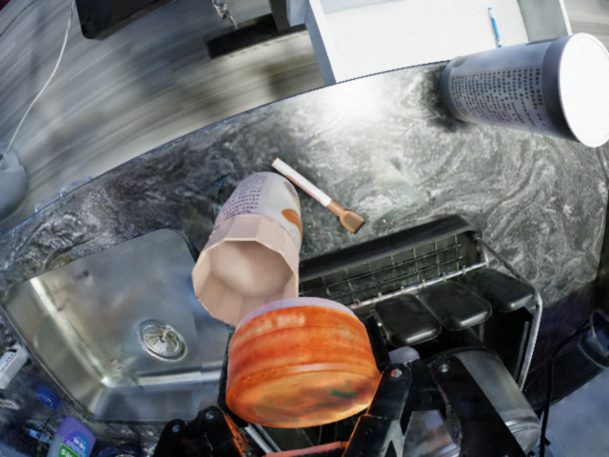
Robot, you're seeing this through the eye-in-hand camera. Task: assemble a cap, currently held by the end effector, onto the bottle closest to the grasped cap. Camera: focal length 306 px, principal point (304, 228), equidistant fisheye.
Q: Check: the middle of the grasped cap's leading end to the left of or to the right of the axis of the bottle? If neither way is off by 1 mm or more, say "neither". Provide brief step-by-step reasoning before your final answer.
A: Leading end at (297, 338), bottle at (244, 287)
Gap along the axis ≈ 29.5 mm
Pushed straight on, it lands at (297, 305)
Its miss has a component of 54.9 px right
Scale that way ≈ 1.69 px/mm
Offset = 54.9 / 1.69 = 32.5 mm
Answer: right
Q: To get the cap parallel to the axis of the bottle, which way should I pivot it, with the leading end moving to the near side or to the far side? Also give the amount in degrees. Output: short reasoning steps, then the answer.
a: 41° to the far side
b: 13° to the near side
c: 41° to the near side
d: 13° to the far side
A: Leading end at (297, 338)
30 mm back along its center line: (304, 389)
If it were straight, that would be at (298, 381)
The difference has a component of 9.0 px to the far side
At about 1.35 px/mm, that's 9.0 / 1.35 = 6.7 mm
Its tail end leans asin(6.7 / 30) = 13° that way, so its leading end points to the near side
Answer: d
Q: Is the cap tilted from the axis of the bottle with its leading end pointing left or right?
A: left
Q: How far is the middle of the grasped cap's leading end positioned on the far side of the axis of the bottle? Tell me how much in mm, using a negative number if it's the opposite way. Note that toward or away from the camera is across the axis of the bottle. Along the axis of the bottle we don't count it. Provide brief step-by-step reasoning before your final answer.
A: Leading end at (297, 338), bottle at (244, 287)
Gap along the axis ≈ 29.5 mm
Pushed straight on, it lands at (297, 305)
Its miss has a component of 12.0 px to the far side
Scale that way ≈ 1.38 px/mm
Offset = 12.0 / 1.38 = 8.7 mm
Answer: 8.7
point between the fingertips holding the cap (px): (303, 341)
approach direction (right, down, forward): [-0.03, -0.37, 0.93]
